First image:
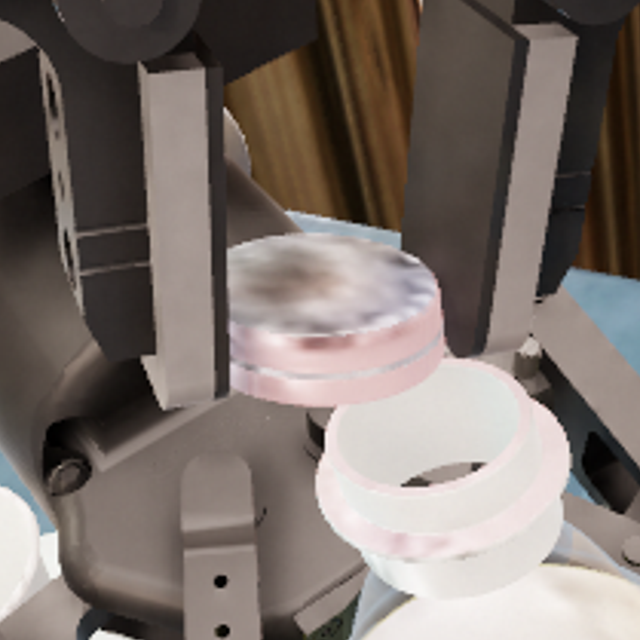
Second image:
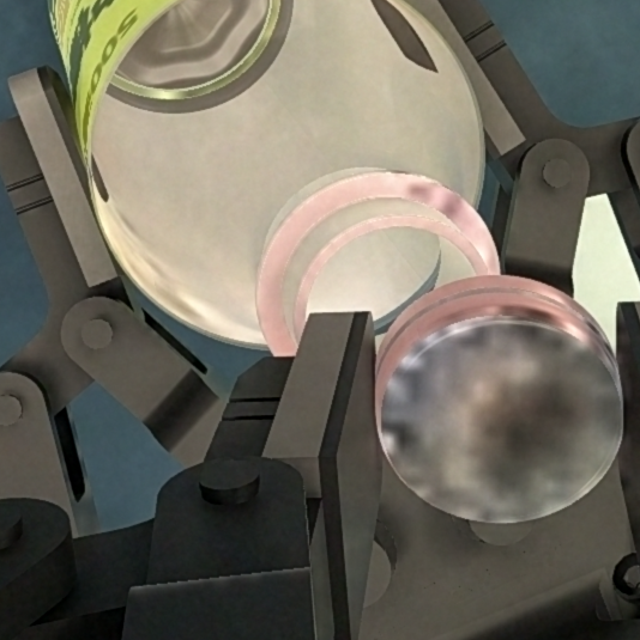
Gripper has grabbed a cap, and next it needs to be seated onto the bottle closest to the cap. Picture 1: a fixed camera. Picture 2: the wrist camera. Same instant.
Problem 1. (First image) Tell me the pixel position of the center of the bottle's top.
(426, 421)

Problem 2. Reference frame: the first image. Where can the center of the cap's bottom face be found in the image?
(320, 344)

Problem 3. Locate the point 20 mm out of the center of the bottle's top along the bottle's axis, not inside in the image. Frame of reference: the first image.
(395, 284)

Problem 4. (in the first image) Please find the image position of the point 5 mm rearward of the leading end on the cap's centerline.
(321, 305)

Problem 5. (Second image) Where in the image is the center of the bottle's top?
(396, 312)

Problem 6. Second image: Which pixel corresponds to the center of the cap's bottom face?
(495, 385)

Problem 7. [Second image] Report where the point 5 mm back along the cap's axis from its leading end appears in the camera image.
(496, 407)

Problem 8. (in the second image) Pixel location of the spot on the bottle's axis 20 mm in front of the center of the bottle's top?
(435, 379)

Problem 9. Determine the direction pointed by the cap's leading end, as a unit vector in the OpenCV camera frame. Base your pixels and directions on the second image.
[0.02, -0.40, 0.92]

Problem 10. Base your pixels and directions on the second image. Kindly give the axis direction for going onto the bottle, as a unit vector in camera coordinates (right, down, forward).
[-0.24, -0.31, 0.92]

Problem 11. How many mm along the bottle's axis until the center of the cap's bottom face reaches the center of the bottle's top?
12.1 mm

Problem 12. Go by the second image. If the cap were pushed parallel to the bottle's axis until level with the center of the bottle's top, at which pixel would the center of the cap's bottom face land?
(468, 344)

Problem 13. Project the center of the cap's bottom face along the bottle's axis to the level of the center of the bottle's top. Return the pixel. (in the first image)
(342, 422)

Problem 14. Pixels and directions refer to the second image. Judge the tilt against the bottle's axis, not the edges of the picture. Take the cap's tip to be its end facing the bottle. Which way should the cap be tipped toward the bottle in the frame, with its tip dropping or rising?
dropping

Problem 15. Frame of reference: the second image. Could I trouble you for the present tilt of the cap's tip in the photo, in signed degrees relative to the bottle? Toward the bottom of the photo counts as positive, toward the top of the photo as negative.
-5°

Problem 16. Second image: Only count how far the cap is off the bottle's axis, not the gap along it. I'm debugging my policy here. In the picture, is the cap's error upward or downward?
Downward

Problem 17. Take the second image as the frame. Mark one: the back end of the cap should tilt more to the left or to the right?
right

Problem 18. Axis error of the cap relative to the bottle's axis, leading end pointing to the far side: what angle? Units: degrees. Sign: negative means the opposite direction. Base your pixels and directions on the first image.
-8
